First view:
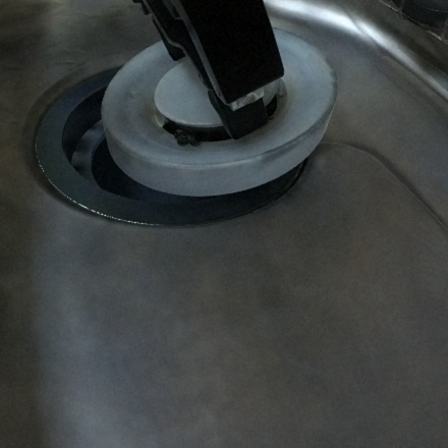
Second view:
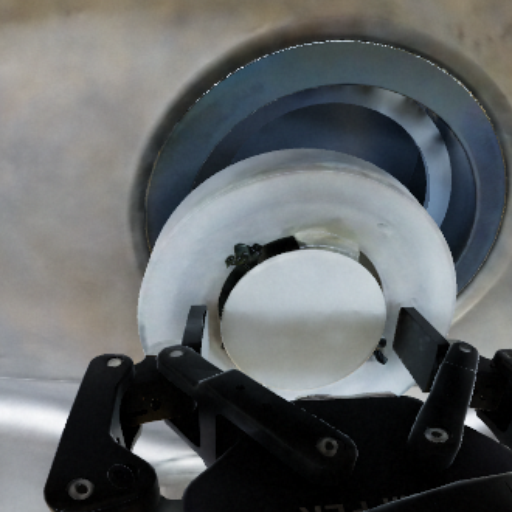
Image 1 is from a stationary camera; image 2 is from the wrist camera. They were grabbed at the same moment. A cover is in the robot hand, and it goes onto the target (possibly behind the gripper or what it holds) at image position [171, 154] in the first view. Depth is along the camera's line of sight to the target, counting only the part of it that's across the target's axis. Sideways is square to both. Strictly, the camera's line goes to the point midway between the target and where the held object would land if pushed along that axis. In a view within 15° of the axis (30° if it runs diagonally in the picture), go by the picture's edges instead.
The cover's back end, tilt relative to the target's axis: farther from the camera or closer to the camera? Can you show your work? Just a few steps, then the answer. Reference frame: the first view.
If it were straight, the cover would be seen about 58° from end-on
It's seen about 52° from end-on
Its back end leans 58 - 52 = 6° closer to the camera, so its leading end points farther from the camera
So: closer
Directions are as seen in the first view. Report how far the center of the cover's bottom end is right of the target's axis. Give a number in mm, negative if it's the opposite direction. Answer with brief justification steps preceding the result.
Leading end at (214, 104), target at (171, 154)
Gap along the axis ≈ 51.6 mm
Pushed straight on, it lands at (208, 166)
Its miss has a component of 37.7 px right
Scale that way ≈ 1.39 px/mm
Offset = 37.7 / 1.39 = 27.1 mm
So: 27.1
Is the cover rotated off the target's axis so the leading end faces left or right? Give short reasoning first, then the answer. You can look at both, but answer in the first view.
Leading end at (214, 104)
10 mm back along its center line: (212, 92)
If it were straight, that would be at (216, 91)
The difference has a component of 4.0 px left
At about 1.64 px/mm, that's 4.0 / 1.64 = 2.4 mm
Its back end leans asin(2.4 / 10) = 14° that way, so its leading end points right
So: right
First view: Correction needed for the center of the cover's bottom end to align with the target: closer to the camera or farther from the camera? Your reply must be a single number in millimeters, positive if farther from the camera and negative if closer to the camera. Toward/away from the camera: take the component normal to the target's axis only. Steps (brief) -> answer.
The first view: leading end at (214, 104), target at (171, 154)
The second view: leading end at (302, 305), target at (329, 208)
Let g be the gap along the axis, d the offset away from the first view's camera, and s the offset to the right in the first view
s ≈ 27.0 mm
In the first view it looks 31.9 mm out along the axis: 0.77 g + 0.64 d - 0.04 s = 31.9
In the second view it looks -27.9 mm across the axis (right is positive): 0.62 d - 0.78 s = -27.9
Solving: g = 52.0 mm, d = -11.0 mm
So: 11.0
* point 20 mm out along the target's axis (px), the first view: (172, 132)
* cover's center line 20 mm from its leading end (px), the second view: (309, 330)
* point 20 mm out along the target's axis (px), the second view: (338, 230)
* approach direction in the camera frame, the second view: [0.02, -0.72, 0.70]
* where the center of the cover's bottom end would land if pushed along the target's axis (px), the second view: (288, 237)
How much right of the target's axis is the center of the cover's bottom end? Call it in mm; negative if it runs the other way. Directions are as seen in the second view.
-26.8
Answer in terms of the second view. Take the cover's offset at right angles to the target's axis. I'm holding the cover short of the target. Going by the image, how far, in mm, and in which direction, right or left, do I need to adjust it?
26.8 mm, right
